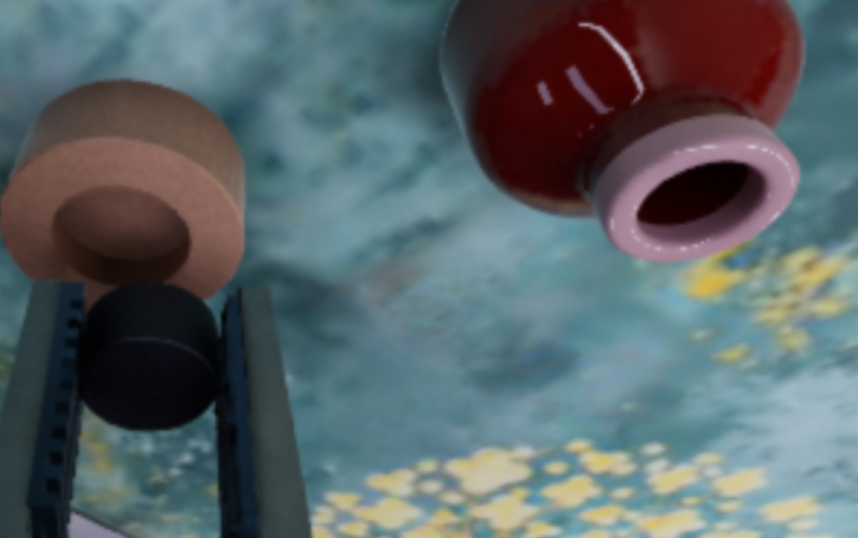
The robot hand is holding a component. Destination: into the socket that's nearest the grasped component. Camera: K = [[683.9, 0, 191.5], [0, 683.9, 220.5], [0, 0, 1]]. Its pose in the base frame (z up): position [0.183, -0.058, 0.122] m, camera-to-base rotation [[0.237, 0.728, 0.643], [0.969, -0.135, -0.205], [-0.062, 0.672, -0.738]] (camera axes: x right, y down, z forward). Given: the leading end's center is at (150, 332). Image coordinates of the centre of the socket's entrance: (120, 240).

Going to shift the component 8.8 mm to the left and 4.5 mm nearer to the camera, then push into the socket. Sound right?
Not yet. Tilt the component's back end 4° to the left and 8° further from the camera, pivoting on its leading end. Then make that move, and guide it straight in.

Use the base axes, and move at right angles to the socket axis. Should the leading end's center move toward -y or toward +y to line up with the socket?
-y

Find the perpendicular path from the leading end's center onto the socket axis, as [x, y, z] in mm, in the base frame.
[-7.6, -6.3, 0.0]

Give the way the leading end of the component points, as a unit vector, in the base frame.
[0.10, -0.12, -0.99]

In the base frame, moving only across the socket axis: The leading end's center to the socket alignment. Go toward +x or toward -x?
-x

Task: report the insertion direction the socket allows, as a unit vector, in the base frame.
[0.00, 0.00, -1.00]

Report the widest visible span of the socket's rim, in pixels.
141

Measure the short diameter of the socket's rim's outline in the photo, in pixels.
99

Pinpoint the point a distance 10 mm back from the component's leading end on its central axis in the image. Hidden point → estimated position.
(149, 372)

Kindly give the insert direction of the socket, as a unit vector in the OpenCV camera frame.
[0.06, -0.67, 0.74]

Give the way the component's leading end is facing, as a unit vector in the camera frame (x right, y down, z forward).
[-0.03, -0.57, 0.82]

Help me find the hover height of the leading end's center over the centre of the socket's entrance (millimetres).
19.0

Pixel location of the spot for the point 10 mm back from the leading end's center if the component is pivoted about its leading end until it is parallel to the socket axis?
(144, 376)

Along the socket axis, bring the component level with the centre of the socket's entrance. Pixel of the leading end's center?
(160, 261)

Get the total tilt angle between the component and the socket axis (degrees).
9
